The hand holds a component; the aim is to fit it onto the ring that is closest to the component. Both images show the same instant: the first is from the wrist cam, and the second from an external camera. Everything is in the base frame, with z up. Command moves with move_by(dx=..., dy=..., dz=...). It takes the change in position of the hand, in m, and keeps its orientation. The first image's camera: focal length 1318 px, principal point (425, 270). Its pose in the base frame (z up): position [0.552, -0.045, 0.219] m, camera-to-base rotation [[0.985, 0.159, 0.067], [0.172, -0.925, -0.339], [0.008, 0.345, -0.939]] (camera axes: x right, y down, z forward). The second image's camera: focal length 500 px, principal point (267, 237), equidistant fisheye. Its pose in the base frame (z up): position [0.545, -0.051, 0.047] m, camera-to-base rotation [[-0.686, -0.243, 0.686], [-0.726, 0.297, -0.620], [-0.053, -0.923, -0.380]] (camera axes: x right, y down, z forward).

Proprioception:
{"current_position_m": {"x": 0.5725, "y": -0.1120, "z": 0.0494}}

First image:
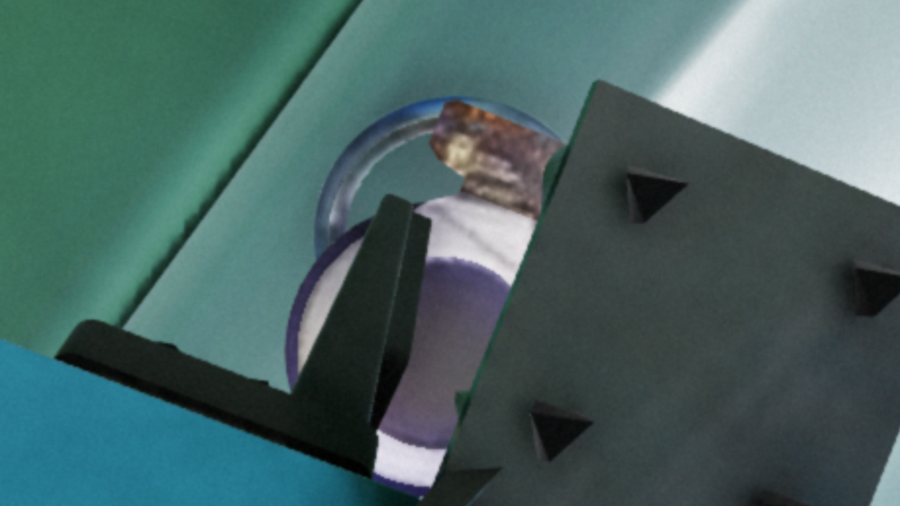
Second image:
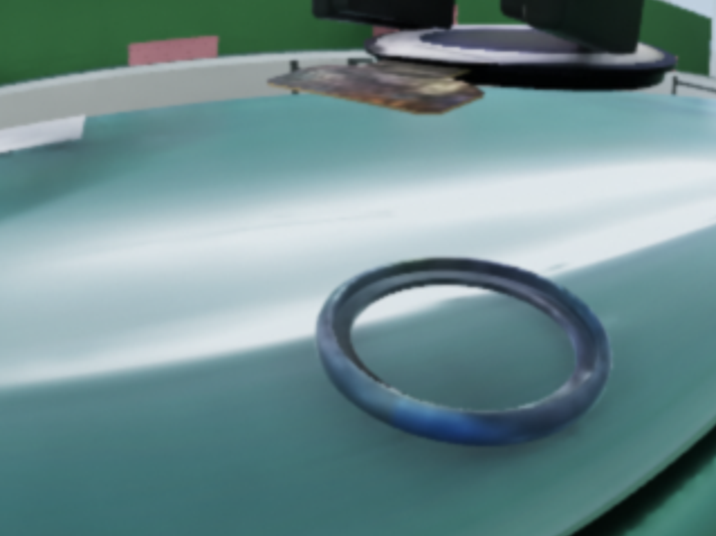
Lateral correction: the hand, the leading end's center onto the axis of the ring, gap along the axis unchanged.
move_by(dx=0.0019, dy=-0.0037, dz=0.0000)
